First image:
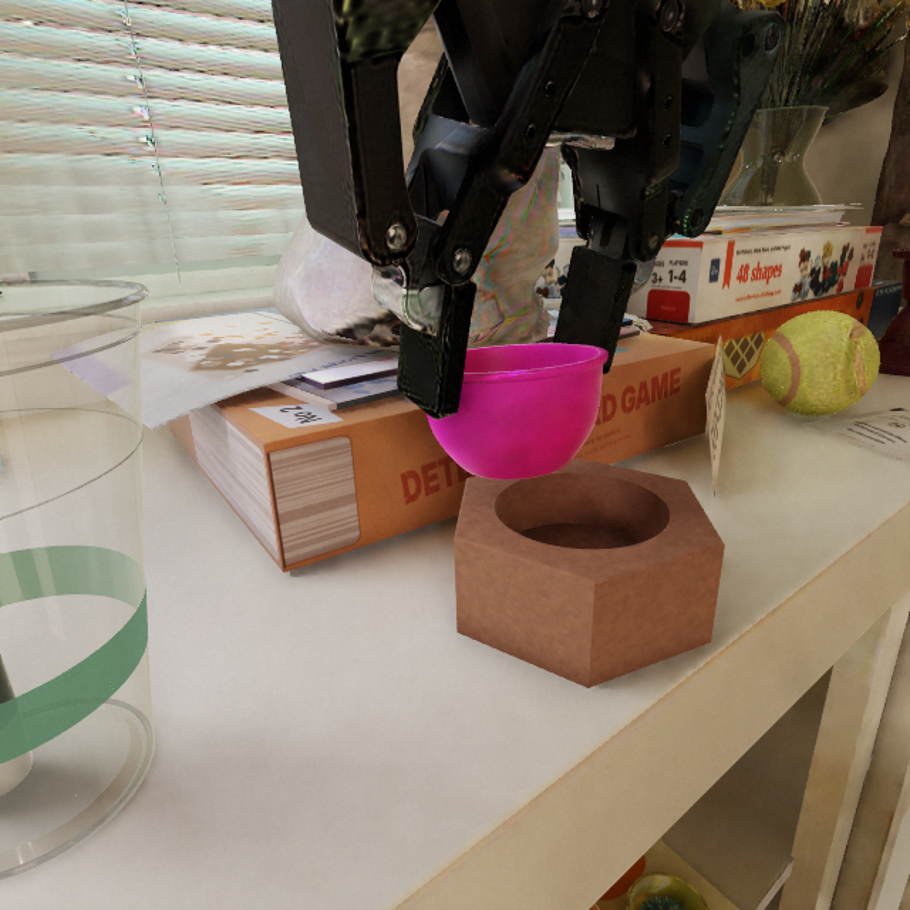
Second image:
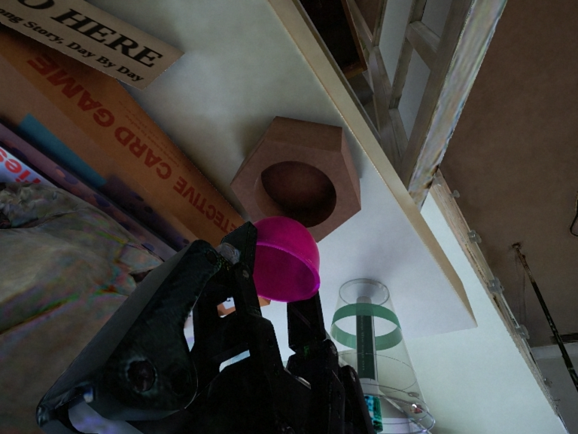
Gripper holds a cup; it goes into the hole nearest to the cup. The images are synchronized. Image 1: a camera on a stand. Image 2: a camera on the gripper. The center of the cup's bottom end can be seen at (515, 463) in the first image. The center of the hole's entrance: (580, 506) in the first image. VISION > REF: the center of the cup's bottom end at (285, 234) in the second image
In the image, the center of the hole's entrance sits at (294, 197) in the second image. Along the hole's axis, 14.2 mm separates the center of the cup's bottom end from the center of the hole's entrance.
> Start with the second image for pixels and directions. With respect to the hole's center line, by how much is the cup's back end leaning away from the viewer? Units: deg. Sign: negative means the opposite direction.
+4
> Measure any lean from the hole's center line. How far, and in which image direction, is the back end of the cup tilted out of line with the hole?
4° to the left
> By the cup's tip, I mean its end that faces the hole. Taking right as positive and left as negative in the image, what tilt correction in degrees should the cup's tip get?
-4°
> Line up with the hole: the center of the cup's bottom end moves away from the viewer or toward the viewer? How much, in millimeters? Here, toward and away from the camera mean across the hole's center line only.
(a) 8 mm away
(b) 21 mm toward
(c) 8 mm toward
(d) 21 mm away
b
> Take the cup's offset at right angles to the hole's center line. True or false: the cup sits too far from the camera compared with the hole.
True
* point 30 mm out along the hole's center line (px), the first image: (584, 418)
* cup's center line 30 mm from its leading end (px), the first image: (509, 371)
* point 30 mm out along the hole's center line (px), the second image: (287, 228)
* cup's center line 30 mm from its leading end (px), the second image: (273, 269)
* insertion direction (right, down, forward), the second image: [0.16, -0.65, 0.74]
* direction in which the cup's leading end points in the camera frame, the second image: [0.24, -0.68, 0.70]
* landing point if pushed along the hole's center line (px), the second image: (288, 220)
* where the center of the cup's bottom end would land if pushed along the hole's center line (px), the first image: (514, 502)
